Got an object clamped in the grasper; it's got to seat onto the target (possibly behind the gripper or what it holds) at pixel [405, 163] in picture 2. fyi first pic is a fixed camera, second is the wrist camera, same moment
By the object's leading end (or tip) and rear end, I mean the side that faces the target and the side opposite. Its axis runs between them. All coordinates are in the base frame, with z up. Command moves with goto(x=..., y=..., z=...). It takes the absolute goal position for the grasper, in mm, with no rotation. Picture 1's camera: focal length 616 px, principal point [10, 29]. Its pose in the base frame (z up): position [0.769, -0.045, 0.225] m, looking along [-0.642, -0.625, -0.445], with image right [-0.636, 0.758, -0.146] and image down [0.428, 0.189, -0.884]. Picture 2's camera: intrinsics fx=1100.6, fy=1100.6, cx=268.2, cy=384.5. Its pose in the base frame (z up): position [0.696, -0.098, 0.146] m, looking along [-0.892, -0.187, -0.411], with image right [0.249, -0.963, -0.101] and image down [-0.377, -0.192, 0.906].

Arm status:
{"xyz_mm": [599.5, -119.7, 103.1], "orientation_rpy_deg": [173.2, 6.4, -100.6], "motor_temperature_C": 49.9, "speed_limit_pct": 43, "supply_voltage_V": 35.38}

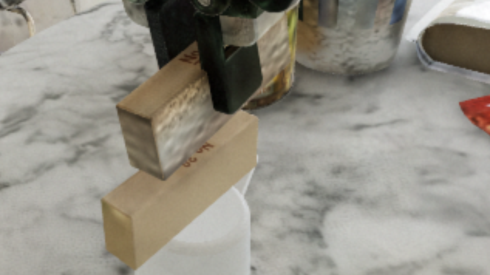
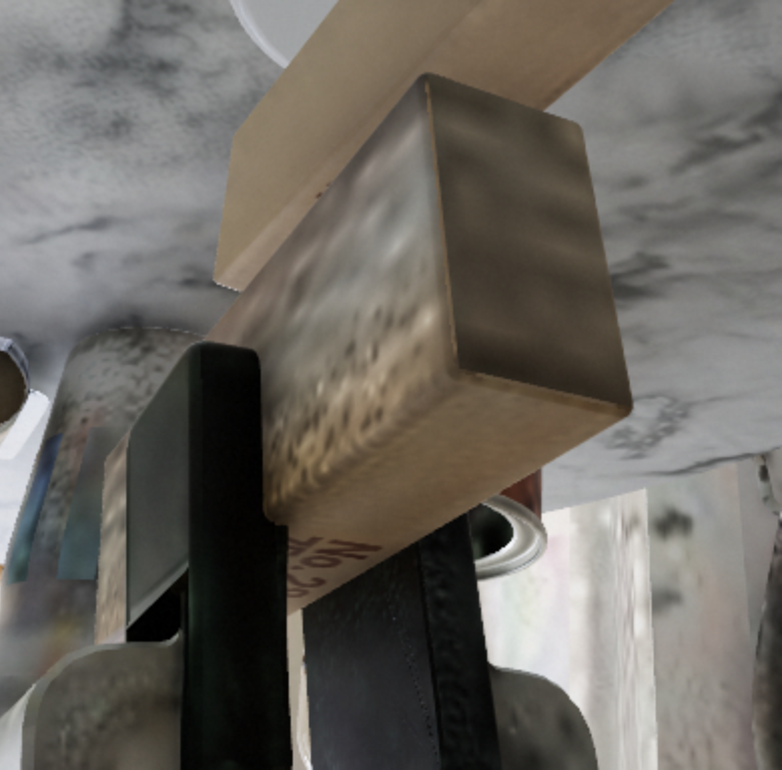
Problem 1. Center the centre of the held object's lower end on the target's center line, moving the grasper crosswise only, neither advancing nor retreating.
goto(x=602.0, y=-130.4, z=103.1)
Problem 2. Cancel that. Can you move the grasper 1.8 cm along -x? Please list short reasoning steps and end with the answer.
Now at [599.5, -119.7, 103.1]
Move by [-18.0, 0.0, 0.0]
x: 599.5 - 18.0 = 581.5
y: -119.7 + 0.0 = -119.7
z: 103.1 + 0.0 = 103.1
=> goto(x=581.5, y=-119.7, z=103.1)
